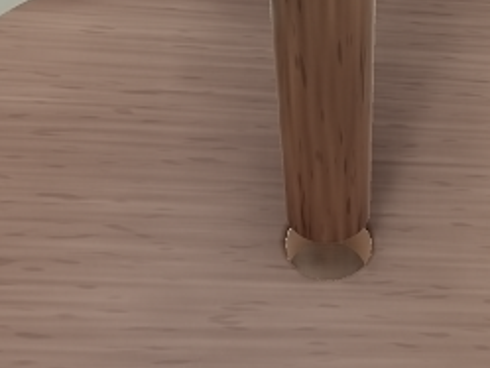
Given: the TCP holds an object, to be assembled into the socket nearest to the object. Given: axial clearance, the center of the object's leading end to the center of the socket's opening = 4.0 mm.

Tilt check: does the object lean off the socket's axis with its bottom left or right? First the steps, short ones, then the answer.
Bottom at (328, 215)
30 mm back along its center line: (323, 36)
If it were straight, that would be at (335, 66)
The difference has a component of 13.6 px left
At about 8.64 px/mm, that's 13.6 / 8.64 = 1.6 mm
Its tail end leans asin(1.6 / 30) = 3° that way, so its bottom points right
Answer: Right
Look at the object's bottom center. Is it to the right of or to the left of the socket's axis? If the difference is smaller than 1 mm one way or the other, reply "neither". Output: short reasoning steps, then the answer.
Bottom at (328, 215), socket at (329, 240)
Gap along the axis ≈ 4.0 mm
Pushed straight in, it lands at (327, 230)
Its miss has a component of 2.0 px left
Scale that way ≈ 6.8 px/mm
Offset = 2.0 / 6.8 = 0.3 mm
Answer: neither
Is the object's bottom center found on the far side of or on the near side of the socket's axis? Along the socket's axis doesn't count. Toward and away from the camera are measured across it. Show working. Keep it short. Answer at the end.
Bottom at (328, 215), socket at (329, 240)
Gap along the axis ≈ 4.0 mm
Pushed straight in, it lands at (327, 230)
Its miss has a component of 10.3 px to the far side
Scale that way ≈ 5.67 px/mm
Offset = 10.3 / 5.67 = 1.8 mm
Answer: Far side
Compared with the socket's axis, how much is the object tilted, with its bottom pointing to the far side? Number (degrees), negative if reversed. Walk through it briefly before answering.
Bottom at (328, 215)
30 mm back along its center line: (323, 36)
If it were straight, that would be at (335, 66)
The difference has a component of 32.3 px to the far side
At about 6.07 px/mm, that's 32.3 / 6.07 = 5.3 mm
Its tail end leans asin(5.3 / 30) = 10° that way, so its bottom points to the near side
Answer: -10
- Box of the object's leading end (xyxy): [286, 186, 369, 245]
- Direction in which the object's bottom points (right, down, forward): [-0.05, 0.71, 0.70]
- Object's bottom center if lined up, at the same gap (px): (329, 225)
